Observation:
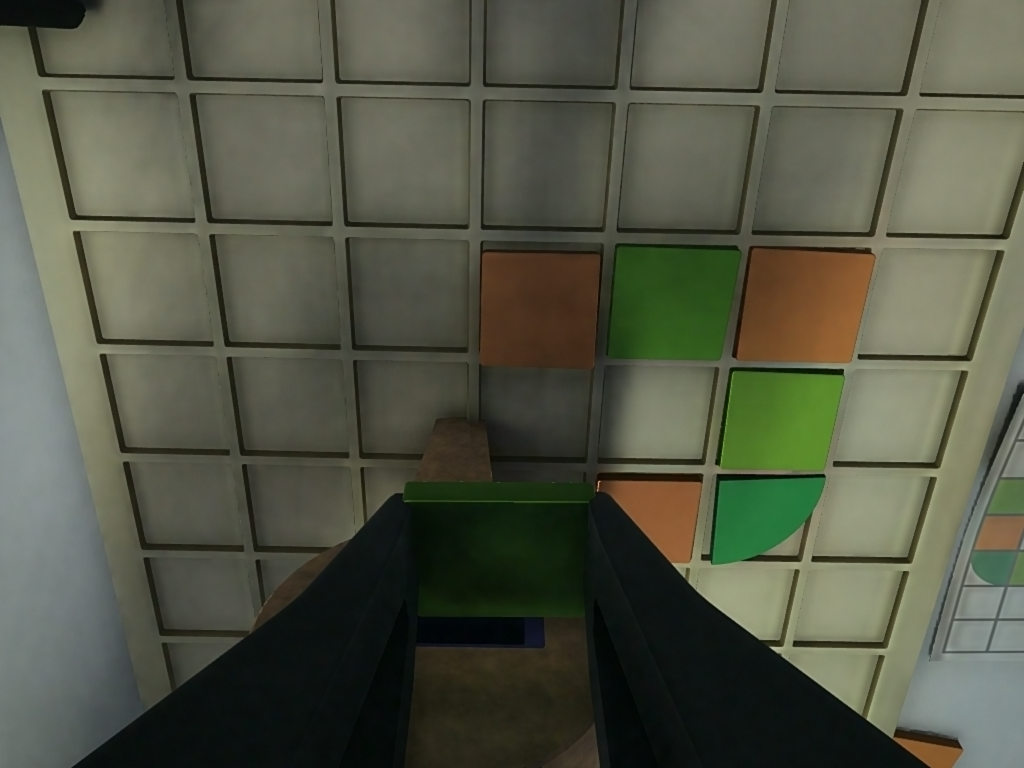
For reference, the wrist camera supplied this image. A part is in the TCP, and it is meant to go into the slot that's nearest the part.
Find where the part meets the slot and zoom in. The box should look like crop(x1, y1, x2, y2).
crop(170, 208, 730, 768)
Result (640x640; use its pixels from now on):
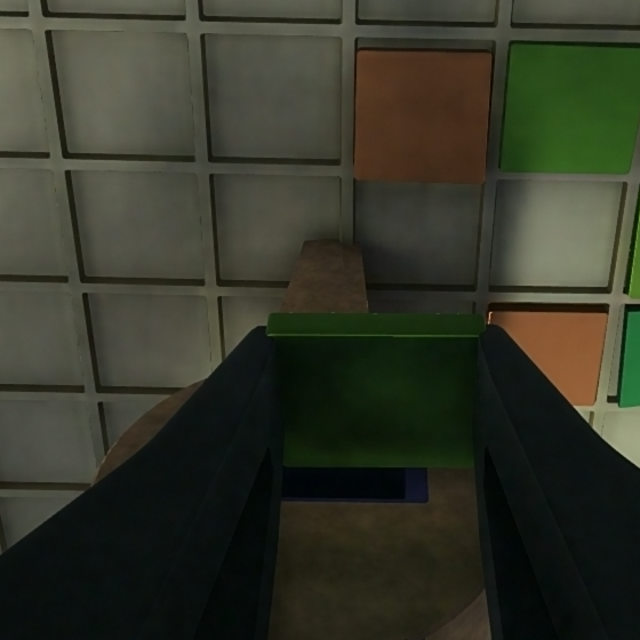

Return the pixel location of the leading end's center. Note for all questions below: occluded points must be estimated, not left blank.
[378, 456]

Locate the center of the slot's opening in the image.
[303, 480]

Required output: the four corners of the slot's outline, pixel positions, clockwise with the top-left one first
[206, 463], [405, 466], [406, 499], [197, 496]

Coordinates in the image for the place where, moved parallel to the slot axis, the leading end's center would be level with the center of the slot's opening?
[377, 501]

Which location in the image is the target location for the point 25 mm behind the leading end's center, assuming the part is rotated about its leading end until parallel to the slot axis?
[381, 299]

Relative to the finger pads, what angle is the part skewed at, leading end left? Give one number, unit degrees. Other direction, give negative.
1

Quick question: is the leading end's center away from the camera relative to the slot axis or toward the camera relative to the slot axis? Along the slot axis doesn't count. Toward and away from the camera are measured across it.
Toward

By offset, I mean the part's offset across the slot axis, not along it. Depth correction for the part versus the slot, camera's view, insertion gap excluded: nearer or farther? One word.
farther

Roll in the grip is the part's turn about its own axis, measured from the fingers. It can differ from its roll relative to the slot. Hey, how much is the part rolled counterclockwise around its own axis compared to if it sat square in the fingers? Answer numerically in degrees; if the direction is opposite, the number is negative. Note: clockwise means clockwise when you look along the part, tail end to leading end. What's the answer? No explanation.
0

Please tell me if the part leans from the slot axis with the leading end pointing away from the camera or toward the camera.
Away

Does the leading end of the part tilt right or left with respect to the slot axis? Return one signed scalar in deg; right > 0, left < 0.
1
